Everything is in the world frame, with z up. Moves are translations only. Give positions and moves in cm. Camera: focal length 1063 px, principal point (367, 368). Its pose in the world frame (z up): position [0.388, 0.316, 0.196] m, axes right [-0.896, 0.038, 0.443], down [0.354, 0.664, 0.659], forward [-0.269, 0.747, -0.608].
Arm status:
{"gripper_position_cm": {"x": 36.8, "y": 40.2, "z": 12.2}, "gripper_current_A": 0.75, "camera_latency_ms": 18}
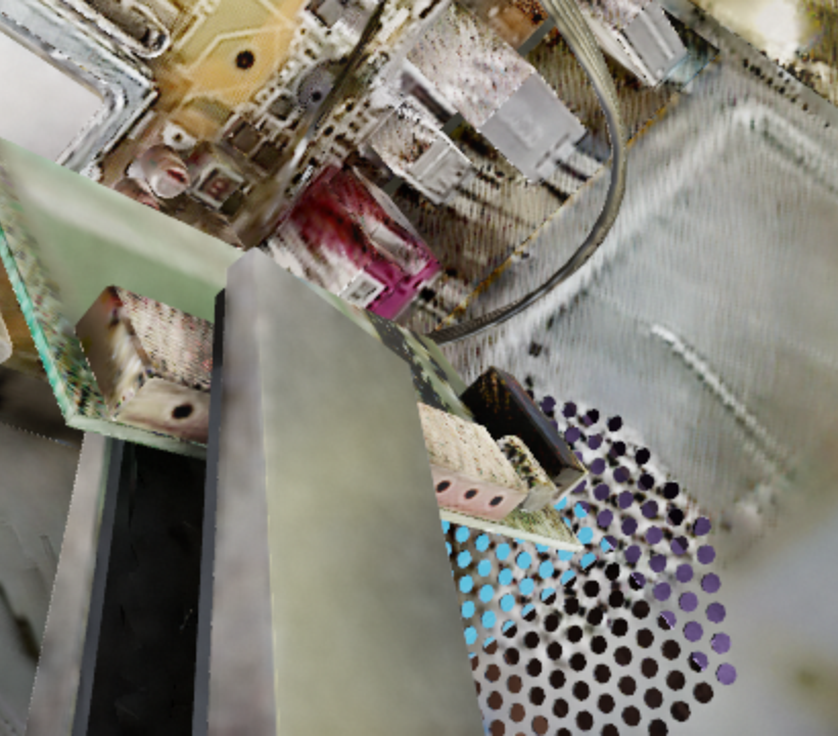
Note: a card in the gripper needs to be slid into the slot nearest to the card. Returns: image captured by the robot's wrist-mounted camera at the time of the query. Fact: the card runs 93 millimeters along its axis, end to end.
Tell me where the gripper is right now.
{"x": 36.8, "y": 40.2, "z": 12.2}
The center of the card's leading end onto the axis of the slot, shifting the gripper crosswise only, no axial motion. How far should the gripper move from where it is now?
{"x": -0.3, "y": -0.2, "z": -1.5}
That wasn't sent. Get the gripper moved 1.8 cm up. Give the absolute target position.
{"x": 36.8, "y": 40.2, "z": 14.0}
